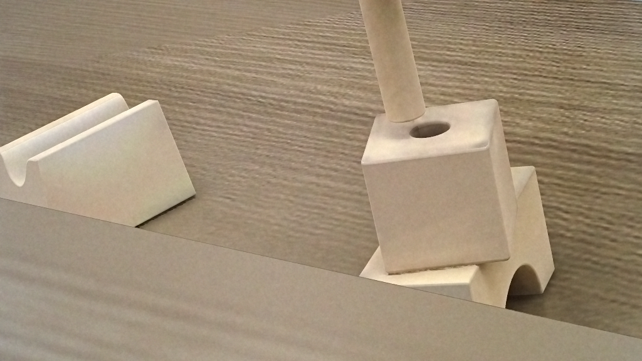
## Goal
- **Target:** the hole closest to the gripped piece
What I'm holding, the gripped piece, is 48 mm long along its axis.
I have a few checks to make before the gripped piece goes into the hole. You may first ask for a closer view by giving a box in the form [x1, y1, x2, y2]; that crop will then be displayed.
[280, 0, 540, 260]
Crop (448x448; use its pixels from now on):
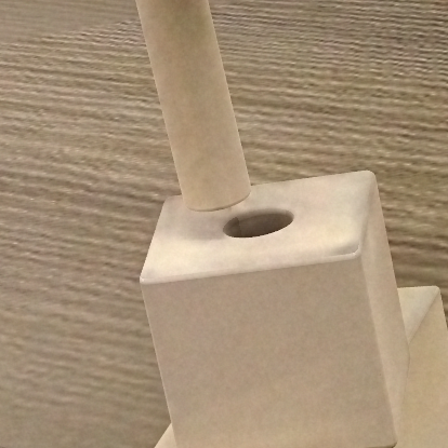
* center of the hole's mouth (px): (258, 221)
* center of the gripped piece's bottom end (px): (218, 199)
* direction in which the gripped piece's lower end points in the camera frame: [0.23, 0.90, 0.38]
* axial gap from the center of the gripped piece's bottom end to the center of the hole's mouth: 0.46 cm
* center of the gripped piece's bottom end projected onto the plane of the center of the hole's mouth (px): (225, 229)
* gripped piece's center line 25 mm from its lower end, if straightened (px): (180, 27)
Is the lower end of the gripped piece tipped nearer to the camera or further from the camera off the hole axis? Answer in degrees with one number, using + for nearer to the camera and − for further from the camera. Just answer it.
0
